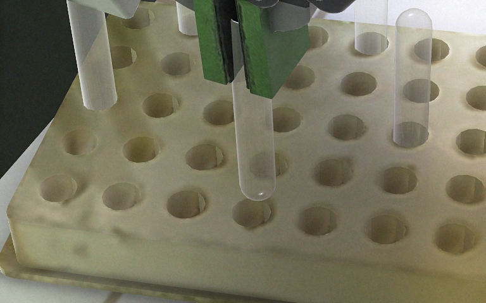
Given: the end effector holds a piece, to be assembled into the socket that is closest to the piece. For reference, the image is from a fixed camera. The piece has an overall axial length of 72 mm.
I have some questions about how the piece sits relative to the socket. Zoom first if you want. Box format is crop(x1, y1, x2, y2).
crop(180, 90, 340, 250)
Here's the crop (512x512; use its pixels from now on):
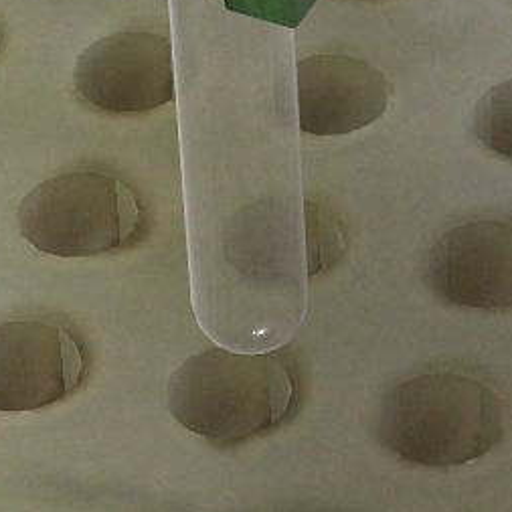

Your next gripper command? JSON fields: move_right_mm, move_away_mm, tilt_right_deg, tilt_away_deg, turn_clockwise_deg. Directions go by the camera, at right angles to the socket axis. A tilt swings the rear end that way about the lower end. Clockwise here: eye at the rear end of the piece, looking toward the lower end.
{"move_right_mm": -2.7, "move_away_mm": -4.1, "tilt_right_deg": 0, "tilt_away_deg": -2, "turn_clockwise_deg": 0}
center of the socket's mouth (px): [228, 392]
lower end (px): [252, 338]
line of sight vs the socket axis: 44°
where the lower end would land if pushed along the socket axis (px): [253, 360]
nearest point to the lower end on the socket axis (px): [226, 371]
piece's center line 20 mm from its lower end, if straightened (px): [243, 191]
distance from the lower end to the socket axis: 4.9 mm
